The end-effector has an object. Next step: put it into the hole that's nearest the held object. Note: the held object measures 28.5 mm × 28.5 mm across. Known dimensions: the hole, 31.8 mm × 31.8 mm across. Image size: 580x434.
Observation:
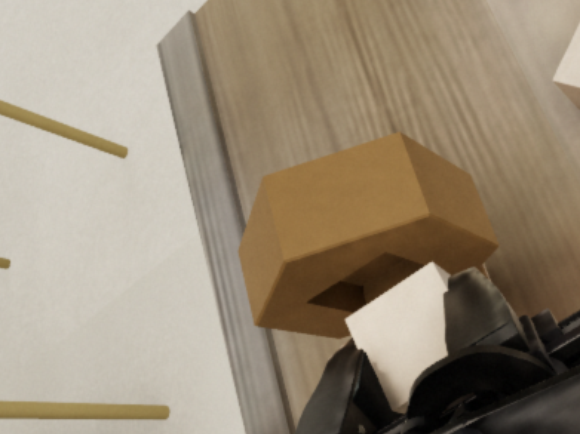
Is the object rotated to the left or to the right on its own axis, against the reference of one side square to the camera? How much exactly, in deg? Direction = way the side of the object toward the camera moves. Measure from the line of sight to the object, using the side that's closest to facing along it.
left, 15°

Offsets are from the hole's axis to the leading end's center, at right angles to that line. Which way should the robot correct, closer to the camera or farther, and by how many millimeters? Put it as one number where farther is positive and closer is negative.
+13.6 mm

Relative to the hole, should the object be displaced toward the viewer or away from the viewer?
Away from the viewer

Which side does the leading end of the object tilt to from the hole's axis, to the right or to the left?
left

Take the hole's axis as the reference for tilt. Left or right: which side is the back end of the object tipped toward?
Right

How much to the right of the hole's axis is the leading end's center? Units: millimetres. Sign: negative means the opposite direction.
7.6

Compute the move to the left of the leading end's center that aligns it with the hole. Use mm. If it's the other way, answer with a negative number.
7.6

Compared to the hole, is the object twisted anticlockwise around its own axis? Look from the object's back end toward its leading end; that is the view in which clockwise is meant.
no

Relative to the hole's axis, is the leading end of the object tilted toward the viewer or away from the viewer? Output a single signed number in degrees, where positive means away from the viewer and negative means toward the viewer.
4

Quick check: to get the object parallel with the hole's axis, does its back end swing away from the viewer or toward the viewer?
away
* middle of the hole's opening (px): (377, 287)
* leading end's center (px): (409, 303)
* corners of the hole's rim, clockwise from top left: (305, 302), (385, 251), (445, 272), (370, 316)
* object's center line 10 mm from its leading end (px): (424, 333)
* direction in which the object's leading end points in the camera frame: [-0.40, -0.80, 0.45]
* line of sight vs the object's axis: 66°
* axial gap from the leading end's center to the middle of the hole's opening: 13.6 mm
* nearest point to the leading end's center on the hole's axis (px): (389, 327)
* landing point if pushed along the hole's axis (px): (396, 261)
